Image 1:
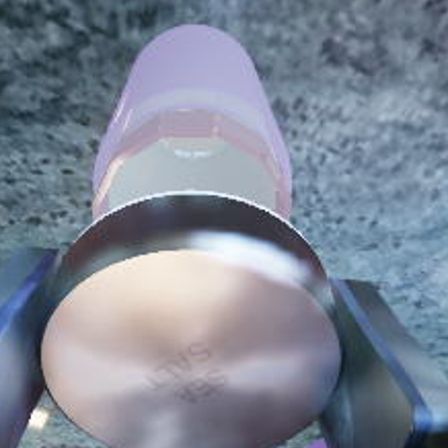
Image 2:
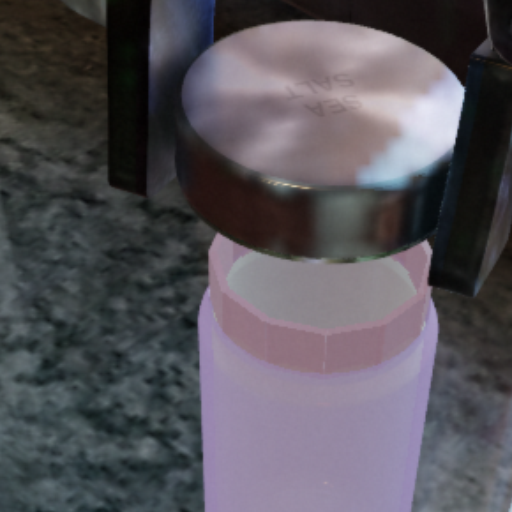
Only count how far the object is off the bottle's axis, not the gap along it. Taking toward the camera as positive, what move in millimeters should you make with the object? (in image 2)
-4.5 mm

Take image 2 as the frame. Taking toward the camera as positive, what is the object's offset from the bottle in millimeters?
4.5 mm

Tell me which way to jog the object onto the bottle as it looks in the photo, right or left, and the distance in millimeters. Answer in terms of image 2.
Right, 1.1 millimeters
